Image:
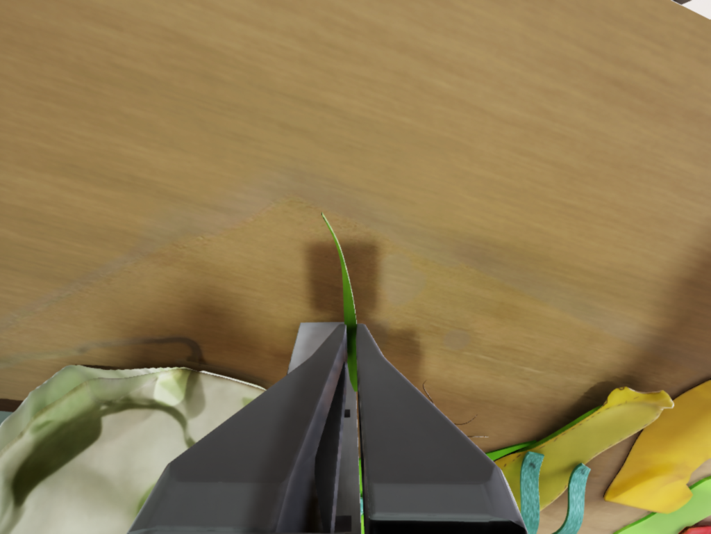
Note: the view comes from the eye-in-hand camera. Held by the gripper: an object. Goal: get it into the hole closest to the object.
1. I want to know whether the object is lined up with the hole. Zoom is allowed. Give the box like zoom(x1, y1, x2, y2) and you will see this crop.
zoom(290, 330, 390, 430)
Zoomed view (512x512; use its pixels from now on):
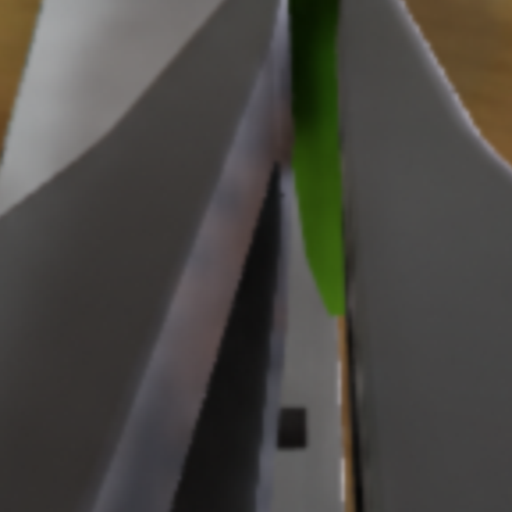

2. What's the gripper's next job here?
Swing the object's back end 5° right, pivoting on its leading end. Shift the object 6.9 mm left and 2.1 mm towards the camera. Then slide it straight in.

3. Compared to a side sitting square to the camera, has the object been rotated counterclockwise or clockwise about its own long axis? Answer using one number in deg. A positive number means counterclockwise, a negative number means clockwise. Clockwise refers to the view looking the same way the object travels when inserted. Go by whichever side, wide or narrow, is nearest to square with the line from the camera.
-5
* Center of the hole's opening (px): [265, 428]
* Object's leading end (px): [341, 307]
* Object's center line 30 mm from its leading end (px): [309, 34]
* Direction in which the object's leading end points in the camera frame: [0.09, 0.91, 0.41]
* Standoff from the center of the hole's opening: 12.4 mm
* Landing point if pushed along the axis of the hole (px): [340, 406]
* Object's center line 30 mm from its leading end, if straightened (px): [342, 29]
